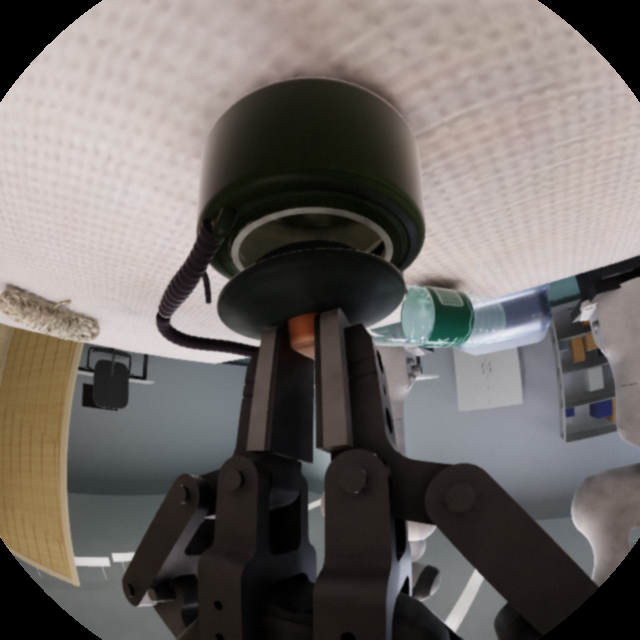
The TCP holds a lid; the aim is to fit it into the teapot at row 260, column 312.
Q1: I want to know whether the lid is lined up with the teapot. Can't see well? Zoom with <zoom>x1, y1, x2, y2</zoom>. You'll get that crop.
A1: <zoom>200, 140, 460, 400</zoom>
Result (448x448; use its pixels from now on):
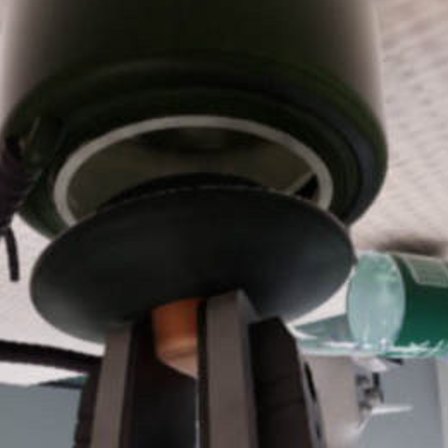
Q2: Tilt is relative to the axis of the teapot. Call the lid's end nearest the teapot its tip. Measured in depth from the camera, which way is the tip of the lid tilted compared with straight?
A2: Away from the camera
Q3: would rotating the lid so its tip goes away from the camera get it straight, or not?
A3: no
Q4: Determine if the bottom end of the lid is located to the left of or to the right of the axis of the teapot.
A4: left
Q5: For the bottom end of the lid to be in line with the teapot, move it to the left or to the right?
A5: right
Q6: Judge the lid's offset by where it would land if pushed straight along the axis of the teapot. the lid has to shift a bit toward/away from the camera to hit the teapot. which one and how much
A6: away, 2.4 mm
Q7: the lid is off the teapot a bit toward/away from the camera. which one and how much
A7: toward, 2.4 mm
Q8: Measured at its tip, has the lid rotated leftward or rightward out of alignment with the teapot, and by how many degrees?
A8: Leftward, 6°
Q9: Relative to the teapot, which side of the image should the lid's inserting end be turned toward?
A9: Right
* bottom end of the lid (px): (187, 237)
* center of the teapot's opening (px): (193, 207)
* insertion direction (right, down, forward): [-0.03, -0.96, 0.29]
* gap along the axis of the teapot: 8.4 mm
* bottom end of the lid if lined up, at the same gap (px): (194, 242)
